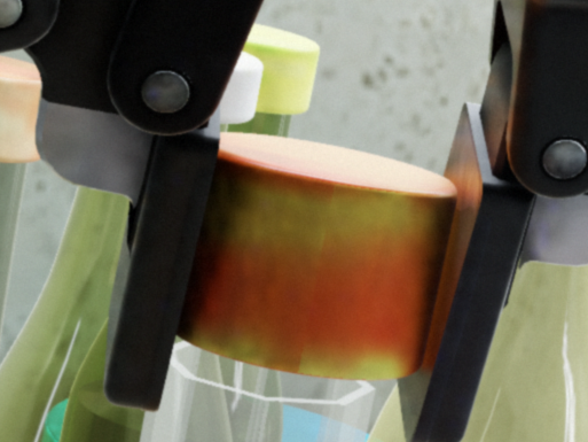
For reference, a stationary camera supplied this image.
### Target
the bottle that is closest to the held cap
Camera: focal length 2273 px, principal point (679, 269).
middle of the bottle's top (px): (267, 370)
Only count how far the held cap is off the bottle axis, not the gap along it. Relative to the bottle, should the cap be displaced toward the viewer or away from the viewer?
Toward the viewer
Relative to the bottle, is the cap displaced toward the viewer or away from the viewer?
Away from the viewer
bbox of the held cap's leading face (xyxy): [164, 312, 420, 383]
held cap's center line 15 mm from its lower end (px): (317, 224)
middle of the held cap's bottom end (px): (293, 346)
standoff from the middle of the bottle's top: 0.26 cm
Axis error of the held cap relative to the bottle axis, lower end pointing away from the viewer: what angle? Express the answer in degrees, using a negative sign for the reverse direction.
-2.3
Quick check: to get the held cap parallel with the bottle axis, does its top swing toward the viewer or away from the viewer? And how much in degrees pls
toward, 2.3°
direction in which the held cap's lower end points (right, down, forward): [-0.21, 0.97, 0.15]
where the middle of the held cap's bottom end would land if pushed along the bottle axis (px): (289, 366)
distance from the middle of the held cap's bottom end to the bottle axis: 0.41 cm
